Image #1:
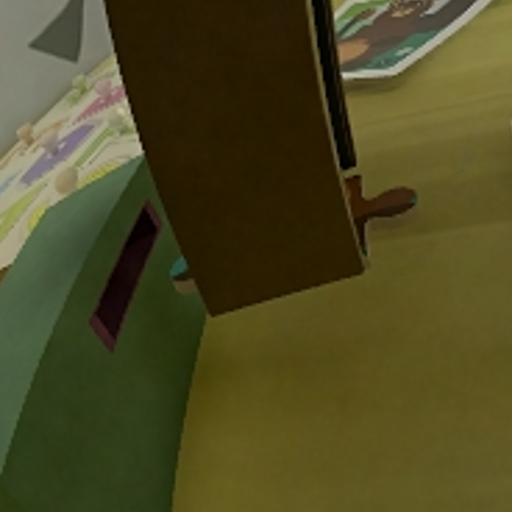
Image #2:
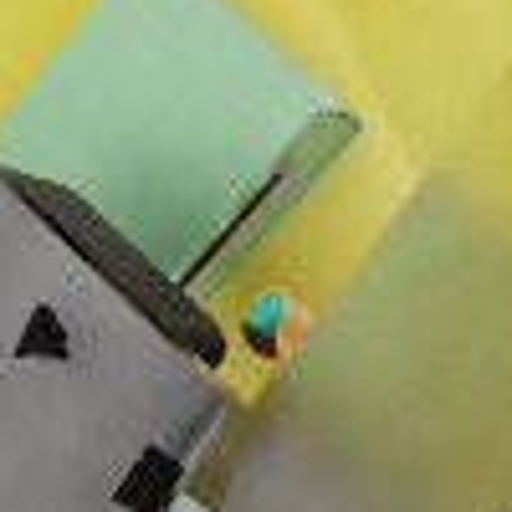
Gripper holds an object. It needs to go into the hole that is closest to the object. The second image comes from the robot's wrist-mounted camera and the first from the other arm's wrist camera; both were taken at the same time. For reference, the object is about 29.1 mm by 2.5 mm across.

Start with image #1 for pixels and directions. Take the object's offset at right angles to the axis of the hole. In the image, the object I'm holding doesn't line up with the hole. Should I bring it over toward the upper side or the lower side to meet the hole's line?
upper
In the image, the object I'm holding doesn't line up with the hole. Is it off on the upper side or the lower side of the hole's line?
lower
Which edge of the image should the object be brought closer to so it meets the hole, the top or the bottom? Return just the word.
top
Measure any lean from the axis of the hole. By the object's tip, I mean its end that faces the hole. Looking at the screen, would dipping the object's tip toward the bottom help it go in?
Yes
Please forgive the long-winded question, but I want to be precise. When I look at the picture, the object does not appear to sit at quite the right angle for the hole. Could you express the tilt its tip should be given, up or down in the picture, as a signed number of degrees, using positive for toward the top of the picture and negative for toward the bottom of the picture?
-6°
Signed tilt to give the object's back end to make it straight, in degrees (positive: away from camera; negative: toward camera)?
-9°
